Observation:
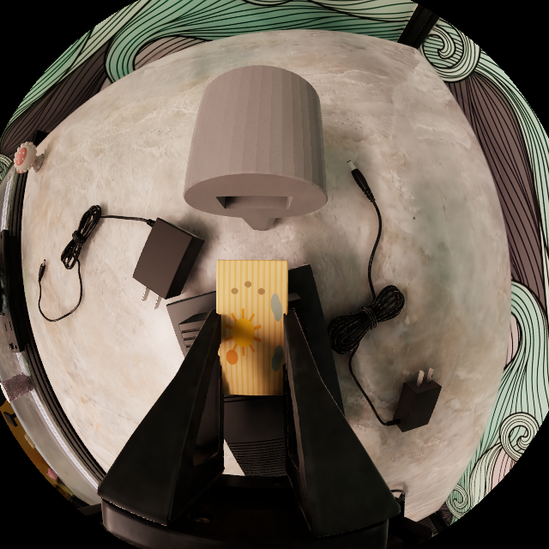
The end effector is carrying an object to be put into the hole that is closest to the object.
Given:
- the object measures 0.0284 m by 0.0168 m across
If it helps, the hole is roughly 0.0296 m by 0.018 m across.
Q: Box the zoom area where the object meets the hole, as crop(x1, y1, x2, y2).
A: crop(80, 160, 420, 500)
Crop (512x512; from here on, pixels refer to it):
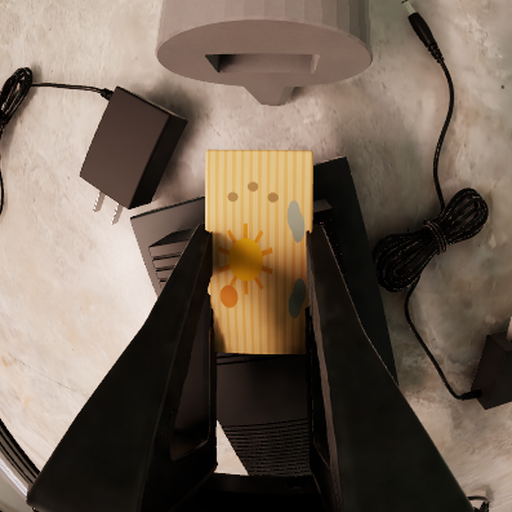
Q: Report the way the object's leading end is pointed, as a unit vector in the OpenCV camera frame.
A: [0.01, -1.00, 0.02]
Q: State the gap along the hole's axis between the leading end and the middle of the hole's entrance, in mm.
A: 24.5 mm
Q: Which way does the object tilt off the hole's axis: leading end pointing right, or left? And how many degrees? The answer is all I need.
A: 0 deg
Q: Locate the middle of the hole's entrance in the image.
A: (263, 63)
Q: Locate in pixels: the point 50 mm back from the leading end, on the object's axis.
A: (261, 318)
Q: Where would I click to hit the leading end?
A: (261, 152)
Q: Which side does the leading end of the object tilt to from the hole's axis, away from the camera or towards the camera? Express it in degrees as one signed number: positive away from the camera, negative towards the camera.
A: 3
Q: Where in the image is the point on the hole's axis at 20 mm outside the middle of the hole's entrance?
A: (261, 135)
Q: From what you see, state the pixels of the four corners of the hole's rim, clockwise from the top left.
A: (203, 54), (320, 54), (314, 73), (218, 73)
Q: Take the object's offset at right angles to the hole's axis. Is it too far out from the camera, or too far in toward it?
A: Too far out from the camera, 4.6 mm.
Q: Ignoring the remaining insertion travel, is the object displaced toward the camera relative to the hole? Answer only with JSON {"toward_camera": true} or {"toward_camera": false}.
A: {"toward_camera": false}
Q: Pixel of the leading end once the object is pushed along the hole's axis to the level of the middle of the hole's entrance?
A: (263, 68)
